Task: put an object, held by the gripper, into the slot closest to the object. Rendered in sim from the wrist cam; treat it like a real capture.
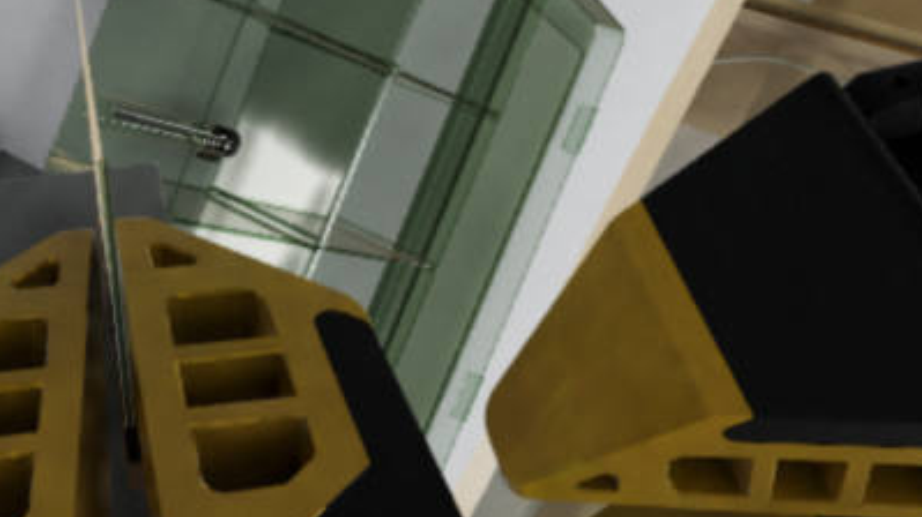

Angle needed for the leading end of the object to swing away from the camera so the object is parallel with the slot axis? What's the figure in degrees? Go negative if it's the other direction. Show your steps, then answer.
If it were straight, the object would be seen about 22° from end-on
It's seen about 33° from end-on
Its tail end leans 33 - 22 = 11° further from the camera, so its leading end points nearer to the camera
So: 11
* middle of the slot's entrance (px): (122, 338)
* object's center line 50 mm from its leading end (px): (93, 100)
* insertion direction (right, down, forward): [-0.04, 0.46, 0.89]
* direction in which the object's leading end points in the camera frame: [-0.02, 0.62, 0.78]
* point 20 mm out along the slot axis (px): (116, 289)
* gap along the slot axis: 8.0 mm
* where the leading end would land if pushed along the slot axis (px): (118, 339)
